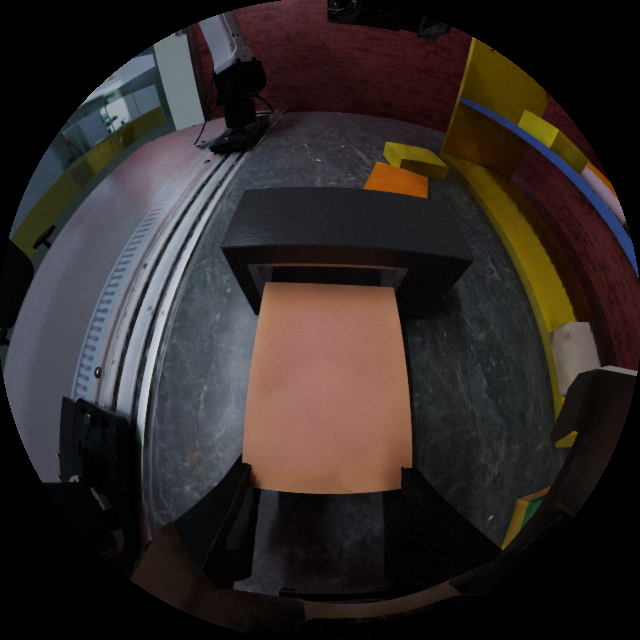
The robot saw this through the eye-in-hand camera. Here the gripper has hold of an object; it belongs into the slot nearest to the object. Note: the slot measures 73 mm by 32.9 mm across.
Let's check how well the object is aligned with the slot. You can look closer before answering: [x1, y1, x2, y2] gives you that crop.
[150, 200, 470, 520]
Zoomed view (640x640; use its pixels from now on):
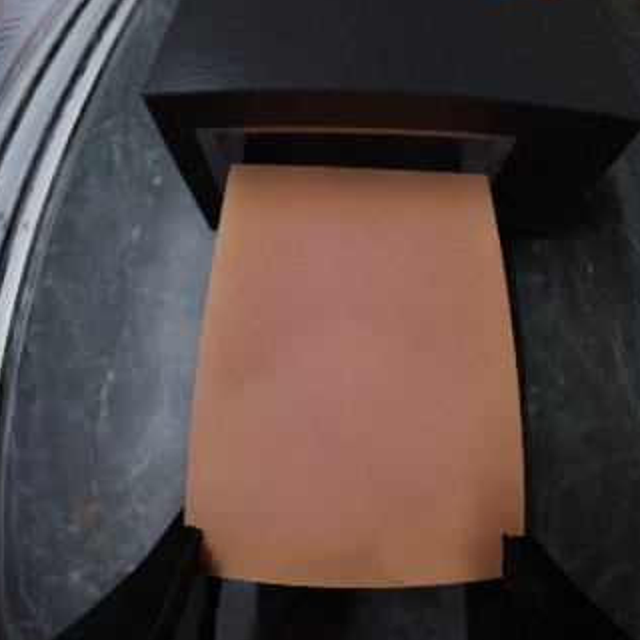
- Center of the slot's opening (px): (354, 169)
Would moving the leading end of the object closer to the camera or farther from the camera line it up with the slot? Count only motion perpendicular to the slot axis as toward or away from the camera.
Closer
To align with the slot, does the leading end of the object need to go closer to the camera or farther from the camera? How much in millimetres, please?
10.0 mm closer
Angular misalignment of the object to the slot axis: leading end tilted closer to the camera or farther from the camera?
Farther
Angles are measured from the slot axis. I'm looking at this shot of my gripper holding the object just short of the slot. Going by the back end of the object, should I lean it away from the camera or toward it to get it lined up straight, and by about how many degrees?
Away from the camera, 4°
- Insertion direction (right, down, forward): [0.02, -0.91, 0.42]
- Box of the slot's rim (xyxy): [212, 132, 498, 203]
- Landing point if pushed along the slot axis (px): (357, 188)
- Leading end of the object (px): (357, 198)
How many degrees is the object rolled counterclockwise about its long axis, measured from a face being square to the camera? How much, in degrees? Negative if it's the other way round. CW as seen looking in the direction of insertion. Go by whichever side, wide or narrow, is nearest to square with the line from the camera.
-3
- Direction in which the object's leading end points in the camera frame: [0.03, -0.88, 0.48]
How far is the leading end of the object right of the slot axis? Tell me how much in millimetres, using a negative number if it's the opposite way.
0.8
